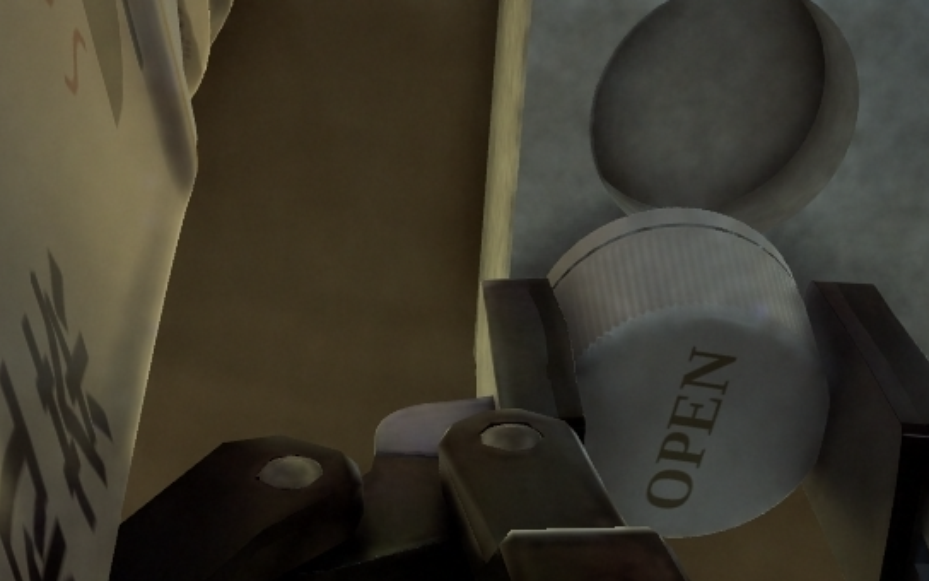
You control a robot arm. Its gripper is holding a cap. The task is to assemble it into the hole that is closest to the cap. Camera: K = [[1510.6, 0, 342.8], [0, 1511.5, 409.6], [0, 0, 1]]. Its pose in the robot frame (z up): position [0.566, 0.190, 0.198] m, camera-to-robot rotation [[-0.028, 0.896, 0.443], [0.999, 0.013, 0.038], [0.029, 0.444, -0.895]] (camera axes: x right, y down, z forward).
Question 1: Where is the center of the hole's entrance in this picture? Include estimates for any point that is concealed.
[724, 117]
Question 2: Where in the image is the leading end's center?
[662, 328]
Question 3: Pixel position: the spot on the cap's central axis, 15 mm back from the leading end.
[681, 398]
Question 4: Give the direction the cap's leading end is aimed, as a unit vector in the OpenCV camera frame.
[0.04, -0.55, 0.84]
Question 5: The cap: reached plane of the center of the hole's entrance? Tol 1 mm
no
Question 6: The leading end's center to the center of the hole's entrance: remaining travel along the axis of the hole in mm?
14 mm
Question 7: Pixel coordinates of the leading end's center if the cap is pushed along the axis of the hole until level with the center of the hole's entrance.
[638, 284]
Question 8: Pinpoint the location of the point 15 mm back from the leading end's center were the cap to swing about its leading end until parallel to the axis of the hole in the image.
[692, 383]
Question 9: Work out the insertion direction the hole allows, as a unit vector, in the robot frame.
[0.00, 0.00, -1.00]
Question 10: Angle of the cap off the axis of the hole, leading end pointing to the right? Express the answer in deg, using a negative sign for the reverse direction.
4
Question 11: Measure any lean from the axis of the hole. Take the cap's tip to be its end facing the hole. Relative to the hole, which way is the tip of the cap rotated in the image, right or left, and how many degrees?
Right, 4 degrees
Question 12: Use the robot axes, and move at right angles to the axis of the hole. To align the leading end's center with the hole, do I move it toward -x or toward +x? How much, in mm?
21 mm -x
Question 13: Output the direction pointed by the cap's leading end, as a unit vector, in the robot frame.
[-0.12, 0.06, -0.99]
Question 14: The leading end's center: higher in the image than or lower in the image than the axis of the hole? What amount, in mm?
21 mm lower
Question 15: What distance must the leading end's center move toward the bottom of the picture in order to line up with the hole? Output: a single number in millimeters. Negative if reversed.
-21
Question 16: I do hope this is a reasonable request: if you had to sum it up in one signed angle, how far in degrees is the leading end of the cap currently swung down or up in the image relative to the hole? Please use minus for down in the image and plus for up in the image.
+7°
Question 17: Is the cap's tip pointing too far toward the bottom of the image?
No
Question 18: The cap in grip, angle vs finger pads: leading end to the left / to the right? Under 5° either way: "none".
none
